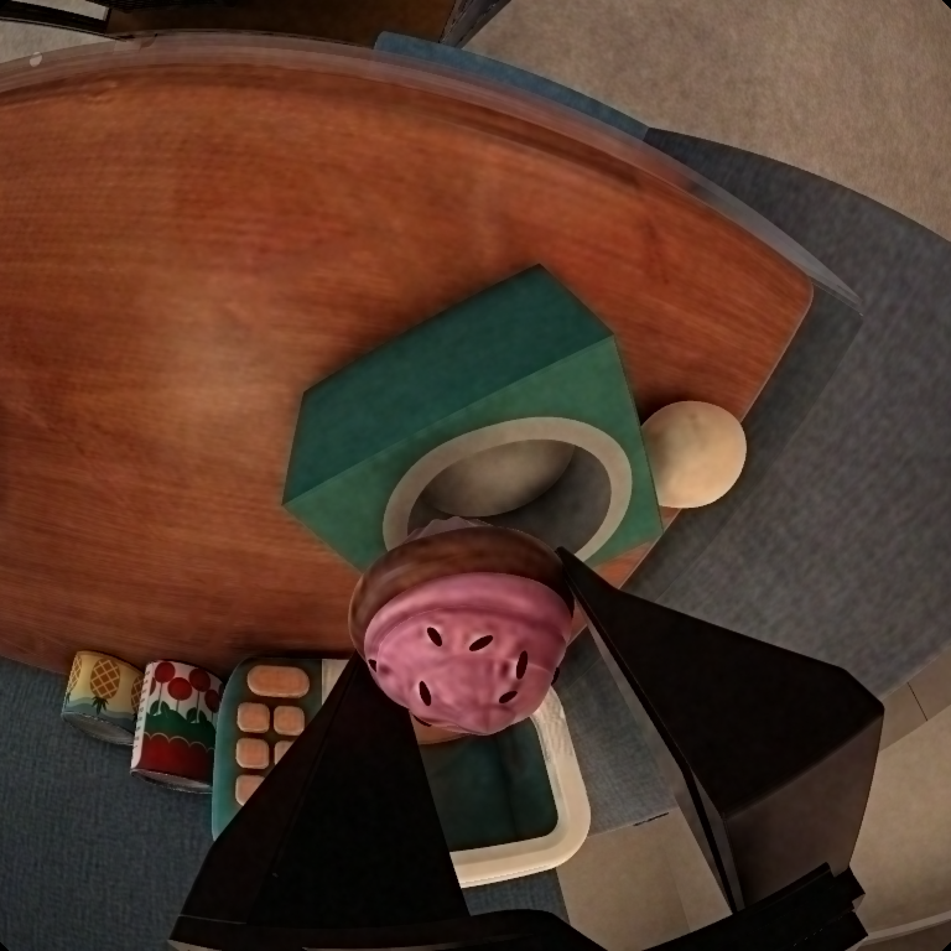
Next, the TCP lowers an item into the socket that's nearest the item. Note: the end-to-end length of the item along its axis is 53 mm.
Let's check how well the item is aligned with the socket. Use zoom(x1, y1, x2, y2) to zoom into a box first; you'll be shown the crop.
zoom(250, 390, 740, 880)
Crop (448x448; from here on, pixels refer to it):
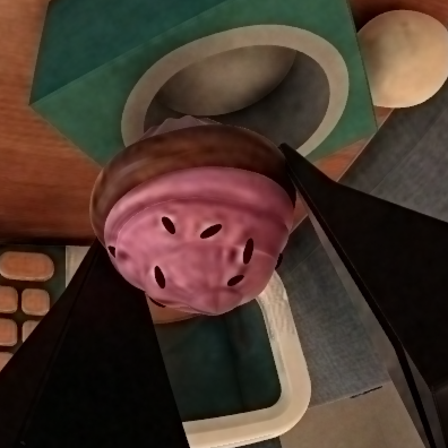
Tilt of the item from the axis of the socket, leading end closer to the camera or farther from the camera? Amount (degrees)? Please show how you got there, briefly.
If it were straight, the item would be seen about 52° from end-on
It's seen about 41° from end-on
Its rear end leans 52 - 41 = 11° closer to the camera, so its leading end points farther from the camera
Answer: 11° farther
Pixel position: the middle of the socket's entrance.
(240, 120)
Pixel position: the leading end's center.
(183, 150)
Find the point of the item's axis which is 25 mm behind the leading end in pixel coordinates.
(196, 214)
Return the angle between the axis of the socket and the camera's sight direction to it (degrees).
50
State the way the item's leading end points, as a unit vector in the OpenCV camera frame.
[-0.17, -0.51, 0.85]
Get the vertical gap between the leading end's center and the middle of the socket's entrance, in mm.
4.5
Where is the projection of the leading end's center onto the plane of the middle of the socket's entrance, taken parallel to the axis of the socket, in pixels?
(181, 139)
